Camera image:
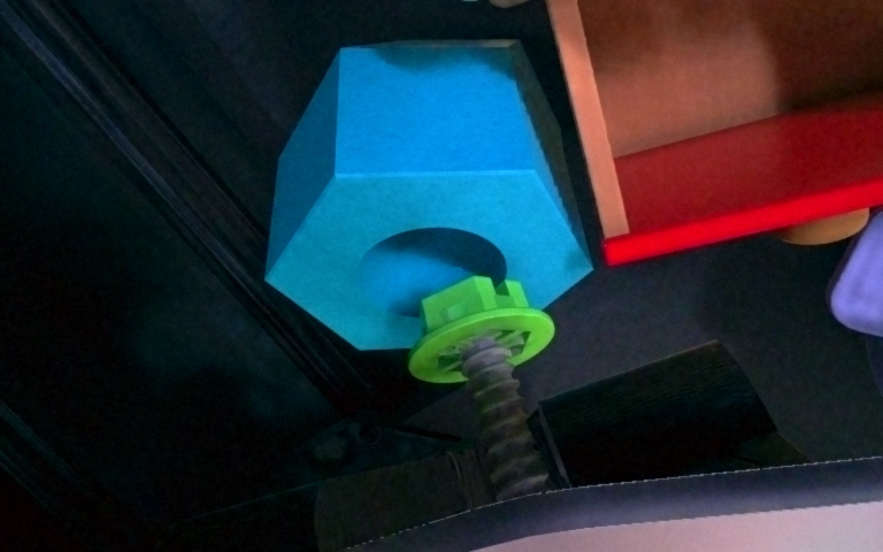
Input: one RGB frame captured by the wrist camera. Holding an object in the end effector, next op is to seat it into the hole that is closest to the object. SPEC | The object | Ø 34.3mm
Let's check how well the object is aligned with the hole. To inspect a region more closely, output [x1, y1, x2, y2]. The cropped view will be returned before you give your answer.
[200, 82, 670, 552]
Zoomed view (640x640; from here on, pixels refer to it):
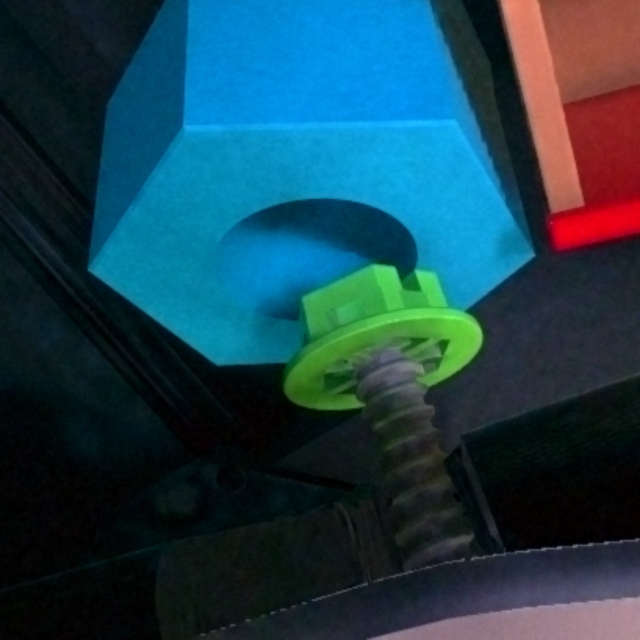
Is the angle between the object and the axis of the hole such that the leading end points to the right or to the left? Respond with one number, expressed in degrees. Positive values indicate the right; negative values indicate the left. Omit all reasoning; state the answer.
-9.6
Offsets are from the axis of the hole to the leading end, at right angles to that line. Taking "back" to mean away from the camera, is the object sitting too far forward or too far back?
too far forward
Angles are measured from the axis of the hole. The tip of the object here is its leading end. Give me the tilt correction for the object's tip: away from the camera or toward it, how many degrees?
Away from the camera, 7.1°
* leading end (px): (364, 301)
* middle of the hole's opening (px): (315, 265)
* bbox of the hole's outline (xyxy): [212, 198, 416, 321]
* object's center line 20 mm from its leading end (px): (396, 407)
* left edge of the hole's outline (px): (213, 274)
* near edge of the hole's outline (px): (307, 199)
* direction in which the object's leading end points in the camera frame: [-0.24, -0.84, 0.48]
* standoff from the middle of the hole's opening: 9.7 mm
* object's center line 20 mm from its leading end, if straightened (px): (375, 404)
